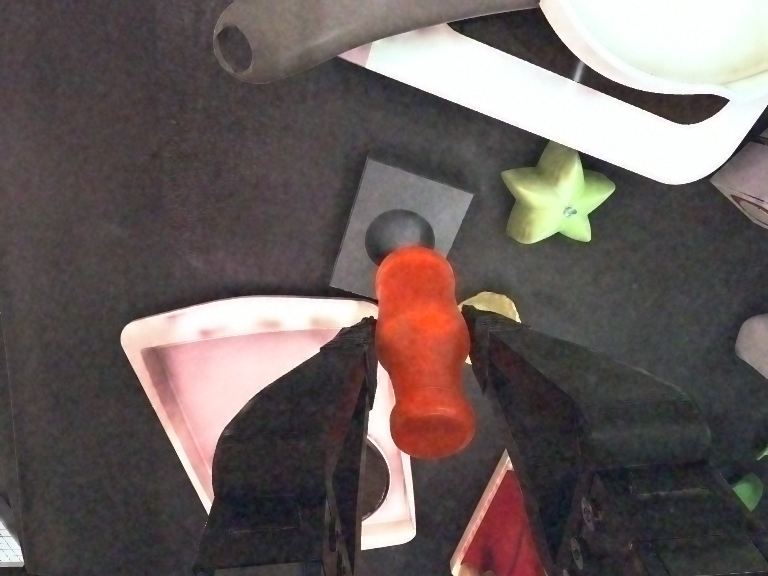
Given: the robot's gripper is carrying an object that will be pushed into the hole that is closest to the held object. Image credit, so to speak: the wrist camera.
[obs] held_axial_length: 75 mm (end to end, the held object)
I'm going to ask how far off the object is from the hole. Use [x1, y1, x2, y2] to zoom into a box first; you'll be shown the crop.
[200, 120, 560, 480]
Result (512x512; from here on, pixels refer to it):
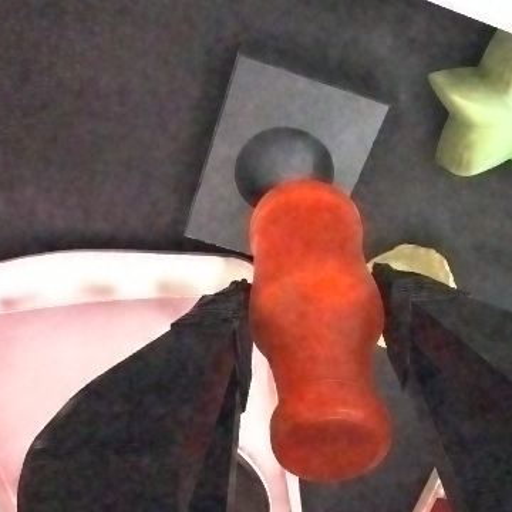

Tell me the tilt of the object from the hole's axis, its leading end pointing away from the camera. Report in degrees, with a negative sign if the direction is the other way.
-4

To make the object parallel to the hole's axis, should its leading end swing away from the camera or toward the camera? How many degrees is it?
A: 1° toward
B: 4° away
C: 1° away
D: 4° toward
B

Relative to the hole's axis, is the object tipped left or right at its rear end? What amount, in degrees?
1° right

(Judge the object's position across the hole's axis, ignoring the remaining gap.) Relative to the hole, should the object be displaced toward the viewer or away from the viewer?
Toward the viewer

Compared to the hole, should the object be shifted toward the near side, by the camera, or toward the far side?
Toward the near side, 3 mm.
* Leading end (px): [304, 224]
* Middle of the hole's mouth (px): [284, 174]
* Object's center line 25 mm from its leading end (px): [311, 278]
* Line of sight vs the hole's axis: 22°
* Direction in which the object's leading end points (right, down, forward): [-0.01, -0.53, 0.85]
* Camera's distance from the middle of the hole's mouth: 19.2 cm
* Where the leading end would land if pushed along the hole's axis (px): [299, 182]
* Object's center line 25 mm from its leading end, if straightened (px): [310, 272]
